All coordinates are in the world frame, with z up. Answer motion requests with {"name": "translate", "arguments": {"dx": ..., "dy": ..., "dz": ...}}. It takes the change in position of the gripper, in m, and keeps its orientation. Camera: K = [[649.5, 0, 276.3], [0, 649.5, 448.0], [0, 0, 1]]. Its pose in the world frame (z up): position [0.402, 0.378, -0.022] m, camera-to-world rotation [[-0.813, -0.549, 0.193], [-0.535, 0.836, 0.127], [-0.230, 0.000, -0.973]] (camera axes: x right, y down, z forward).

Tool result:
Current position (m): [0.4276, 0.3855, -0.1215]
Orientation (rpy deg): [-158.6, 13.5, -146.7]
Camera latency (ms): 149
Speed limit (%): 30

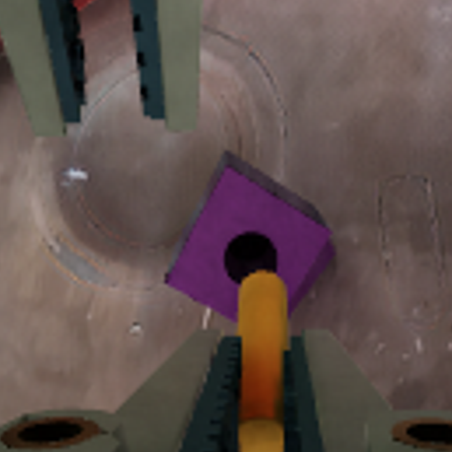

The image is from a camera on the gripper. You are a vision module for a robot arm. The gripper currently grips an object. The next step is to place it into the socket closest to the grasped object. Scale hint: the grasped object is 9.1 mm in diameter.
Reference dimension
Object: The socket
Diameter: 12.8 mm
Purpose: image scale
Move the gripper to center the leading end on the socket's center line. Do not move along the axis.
{"name": "translate", "arguments": {"dx": 0.0002, "dy": 0.0023, "dz": -0.0006}}
